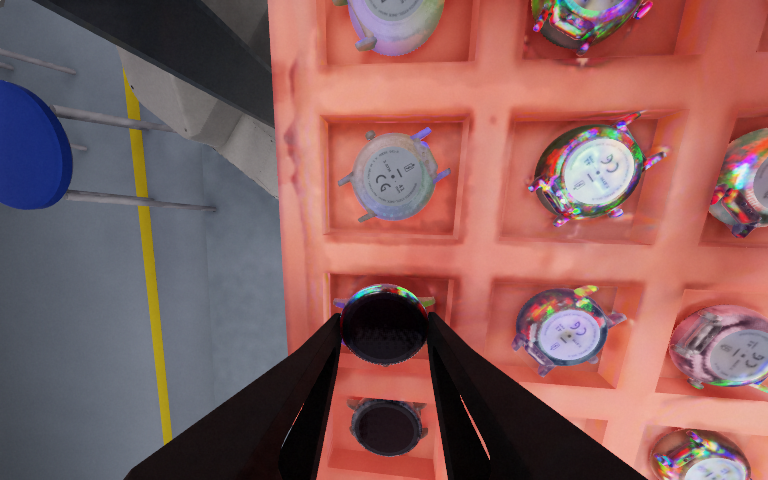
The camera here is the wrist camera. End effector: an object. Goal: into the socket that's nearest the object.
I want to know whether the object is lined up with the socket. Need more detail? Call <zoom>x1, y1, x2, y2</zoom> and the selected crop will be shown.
<zoom>300, 190, 530, 420</zoom>
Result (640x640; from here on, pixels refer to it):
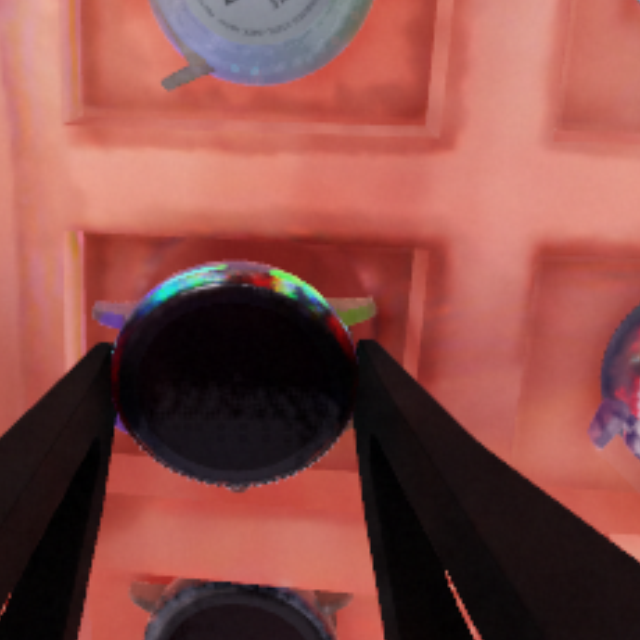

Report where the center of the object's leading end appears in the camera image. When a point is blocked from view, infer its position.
(235, 352)

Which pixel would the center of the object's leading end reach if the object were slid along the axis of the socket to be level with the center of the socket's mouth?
(236, 343)

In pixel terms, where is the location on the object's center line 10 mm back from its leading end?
(233, 386)

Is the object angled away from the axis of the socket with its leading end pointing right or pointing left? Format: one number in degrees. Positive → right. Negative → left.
-4

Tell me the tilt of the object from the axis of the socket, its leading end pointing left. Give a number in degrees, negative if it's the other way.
4

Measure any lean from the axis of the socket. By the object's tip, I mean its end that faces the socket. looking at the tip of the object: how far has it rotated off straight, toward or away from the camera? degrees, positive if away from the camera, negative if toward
-3°

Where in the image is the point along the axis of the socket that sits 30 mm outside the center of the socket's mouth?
(217, 491)

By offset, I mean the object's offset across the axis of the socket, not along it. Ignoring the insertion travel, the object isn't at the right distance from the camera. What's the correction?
Move it farther from the camera.

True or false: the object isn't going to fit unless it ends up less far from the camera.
False

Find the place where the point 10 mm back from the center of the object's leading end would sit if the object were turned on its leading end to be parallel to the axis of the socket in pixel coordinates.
(229, 382)

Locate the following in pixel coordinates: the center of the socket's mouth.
(236, 376)

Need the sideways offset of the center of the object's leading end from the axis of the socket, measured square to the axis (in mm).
7.0 mm
